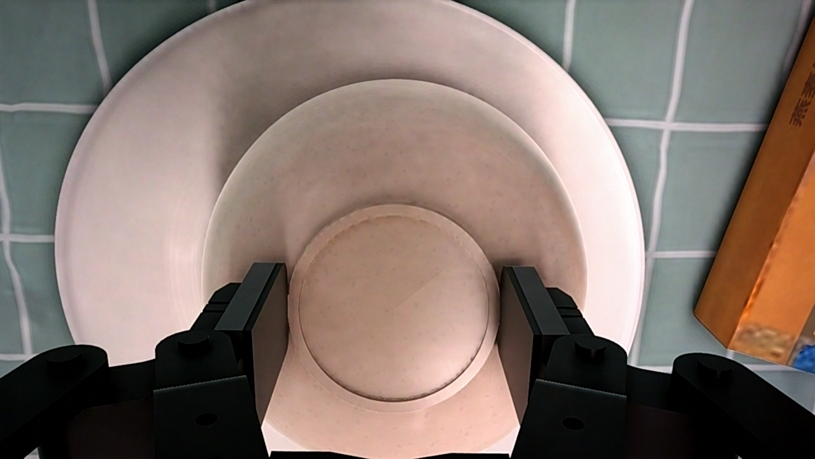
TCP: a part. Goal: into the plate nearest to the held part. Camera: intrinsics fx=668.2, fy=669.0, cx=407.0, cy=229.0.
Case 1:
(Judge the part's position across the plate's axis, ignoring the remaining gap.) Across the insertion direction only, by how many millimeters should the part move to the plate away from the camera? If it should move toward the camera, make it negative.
+17.9 mm
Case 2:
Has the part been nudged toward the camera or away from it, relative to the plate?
Toward it
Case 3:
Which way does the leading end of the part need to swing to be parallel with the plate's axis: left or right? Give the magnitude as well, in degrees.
1° left
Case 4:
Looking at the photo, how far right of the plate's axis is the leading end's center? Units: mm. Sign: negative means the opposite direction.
+12.7
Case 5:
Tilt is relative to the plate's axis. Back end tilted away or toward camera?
toward
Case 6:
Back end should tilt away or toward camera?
away
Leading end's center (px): (395, 268)
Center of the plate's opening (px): (356, 291)
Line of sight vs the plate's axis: 24°
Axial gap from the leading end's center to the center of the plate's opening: 21.4 mm
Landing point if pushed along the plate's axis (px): (395, 245)
